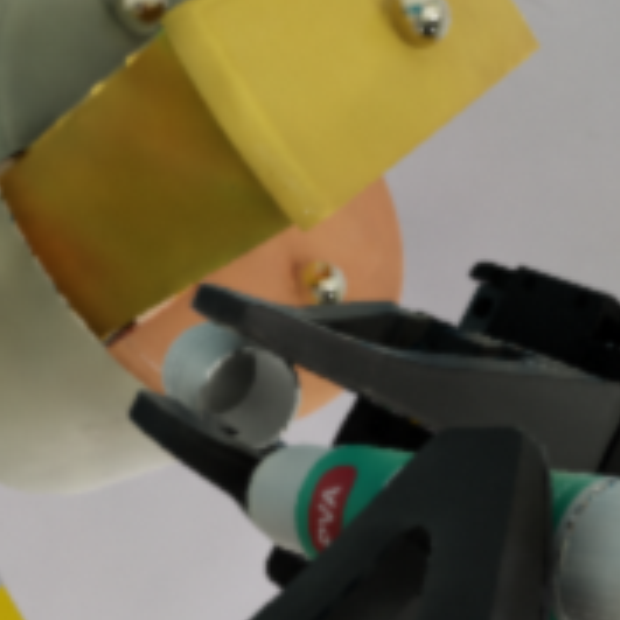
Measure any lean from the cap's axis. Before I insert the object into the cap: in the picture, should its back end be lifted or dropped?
Dropped
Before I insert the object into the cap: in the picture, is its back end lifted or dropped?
Lifted
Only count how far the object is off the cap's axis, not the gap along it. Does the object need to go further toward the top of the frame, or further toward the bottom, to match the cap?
Further toward the top
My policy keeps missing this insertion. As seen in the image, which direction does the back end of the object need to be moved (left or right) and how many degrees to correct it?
Left, 11 degrees
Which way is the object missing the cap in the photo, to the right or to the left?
It's missing it to the left.
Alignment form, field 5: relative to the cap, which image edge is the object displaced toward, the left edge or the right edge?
Left edge
